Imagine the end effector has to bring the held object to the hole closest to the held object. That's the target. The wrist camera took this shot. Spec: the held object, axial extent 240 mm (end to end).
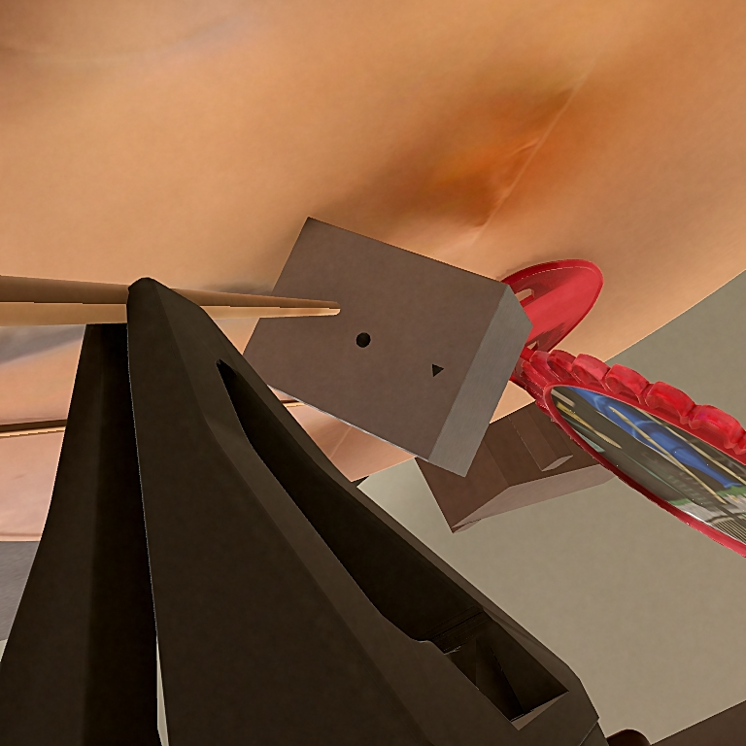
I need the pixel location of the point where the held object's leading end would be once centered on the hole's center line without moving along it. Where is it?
[332, 317]
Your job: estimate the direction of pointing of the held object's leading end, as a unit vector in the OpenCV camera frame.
[0.18, -0.08, 0.98]
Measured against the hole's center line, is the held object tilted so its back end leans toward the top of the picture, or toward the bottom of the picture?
down
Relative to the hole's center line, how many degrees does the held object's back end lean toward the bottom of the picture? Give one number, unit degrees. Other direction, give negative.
+18
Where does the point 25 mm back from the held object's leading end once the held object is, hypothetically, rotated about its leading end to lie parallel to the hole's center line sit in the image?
[296, 279]
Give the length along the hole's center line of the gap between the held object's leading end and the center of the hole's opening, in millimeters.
24.9
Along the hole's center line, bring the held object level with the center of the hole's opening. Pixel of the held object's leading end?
[365, 331]
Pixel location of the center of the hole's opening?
[363, 340]
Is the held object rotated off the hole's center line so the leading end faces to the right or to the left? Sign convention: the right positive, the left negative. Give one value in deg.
-10
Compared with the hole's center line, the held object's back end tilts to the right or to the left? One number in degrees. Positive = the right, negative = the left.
+10
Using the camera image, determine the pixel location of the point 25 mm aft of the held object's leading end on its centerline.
[312, 307]
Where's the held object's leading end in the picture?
[334, 308]
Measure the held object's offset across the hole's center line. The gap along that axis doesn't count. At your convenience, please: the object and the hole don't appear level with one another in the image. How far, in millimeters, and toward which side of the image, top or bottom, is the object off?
Toward the top, 2.8 mm
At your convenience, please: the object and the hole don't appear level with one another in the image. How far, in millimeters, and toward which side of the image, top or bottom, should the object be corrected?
Toward the bottom, 2.8 mm
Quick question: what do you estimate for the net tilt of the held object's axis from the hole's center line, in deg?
21
